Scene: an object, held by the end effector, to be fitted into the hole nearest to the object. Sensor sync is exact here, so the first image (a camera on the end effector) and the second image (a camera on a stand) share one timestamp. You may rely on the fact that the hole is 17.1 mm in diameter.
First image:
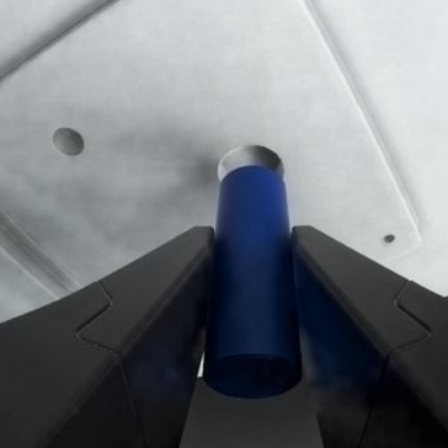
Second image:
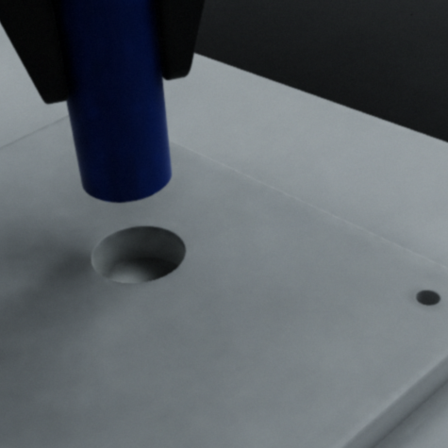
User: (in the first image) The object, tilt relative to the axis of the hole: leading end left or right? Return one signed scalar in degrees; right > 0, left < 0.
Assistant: 0

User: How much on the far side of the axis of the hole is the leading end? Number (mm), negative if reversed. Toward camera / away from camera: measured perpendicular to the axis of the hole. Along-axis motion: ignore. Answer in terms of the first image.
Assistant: -4.3

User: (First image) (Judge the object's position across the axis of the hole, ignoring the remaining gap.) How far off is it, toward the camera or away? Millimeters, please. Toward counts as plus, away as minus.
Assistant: +4.3 mm

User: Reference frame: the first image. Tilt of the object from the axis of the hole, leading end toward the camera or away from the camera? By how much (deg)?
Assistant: Away, 1°

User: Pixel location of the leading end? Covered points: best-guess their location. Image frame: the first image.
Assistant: (252, 191)

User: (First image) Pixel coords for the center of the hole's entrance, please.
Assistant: (250, 172)

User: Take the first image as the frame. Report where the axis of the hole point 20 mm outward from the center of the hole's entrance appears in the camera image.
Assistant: (251, 225)

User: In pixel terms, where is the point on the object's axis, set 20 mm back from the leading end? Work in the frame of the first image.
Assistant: (252, 253)

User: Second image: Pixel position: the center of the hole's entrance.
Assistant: (138, 253)

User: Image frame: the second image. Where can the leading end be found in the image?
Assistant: (127, 179)

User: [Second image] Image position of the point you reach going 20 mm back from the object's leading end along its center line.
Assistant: (111, 70)

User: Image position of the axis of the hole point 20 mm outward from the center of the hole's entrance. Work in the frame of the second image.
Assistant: (125, 156)

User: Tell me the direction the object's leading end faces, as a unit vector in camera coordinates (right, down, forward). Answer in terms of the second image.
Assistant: [0.11, 0.74, 0.66]

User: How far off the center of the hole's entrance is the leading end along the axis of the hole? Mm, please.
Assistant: 13.0 mm

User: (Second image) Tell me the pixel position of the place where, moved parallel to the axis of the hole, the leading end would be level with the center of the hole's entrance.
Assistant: (135, 239)

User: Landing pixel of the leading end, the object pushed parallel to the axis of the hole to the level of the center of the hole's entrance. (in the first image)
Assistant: (251, 159)

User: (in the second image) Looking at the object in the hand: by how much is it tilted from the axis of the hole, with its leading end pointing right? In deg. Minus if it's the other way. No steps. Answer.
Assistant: 0

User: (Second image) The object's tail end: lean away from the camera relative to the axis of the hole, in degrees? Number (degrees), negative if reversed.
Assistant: 1
